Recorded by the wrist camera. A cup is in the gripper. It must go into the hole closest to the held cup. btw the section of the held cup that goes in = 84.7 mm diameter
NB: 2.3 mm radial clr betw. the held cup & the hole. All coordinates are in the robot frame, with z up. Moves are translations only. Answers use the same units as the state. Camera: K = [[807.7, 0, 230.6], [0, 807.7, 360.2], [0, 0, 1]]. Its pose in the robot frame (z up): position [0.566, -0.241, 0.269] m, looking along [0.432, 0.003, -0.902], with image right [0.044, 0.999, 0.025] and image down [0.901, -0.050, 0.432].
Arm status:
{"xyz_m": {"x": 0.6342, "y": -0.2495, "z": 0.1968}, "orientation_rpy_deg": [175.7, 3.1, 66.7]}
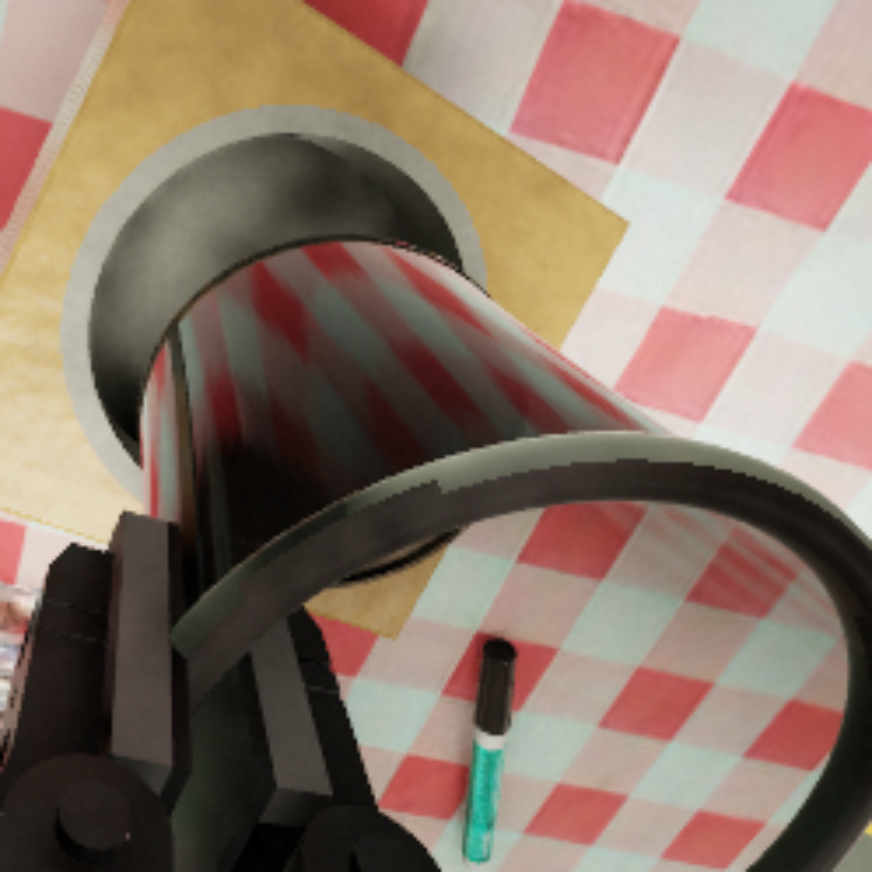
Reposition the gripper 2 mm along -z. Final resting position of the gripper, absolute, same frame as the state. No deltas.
{"x": 0.6342, "y": -0.2495, "z": 0.1948}
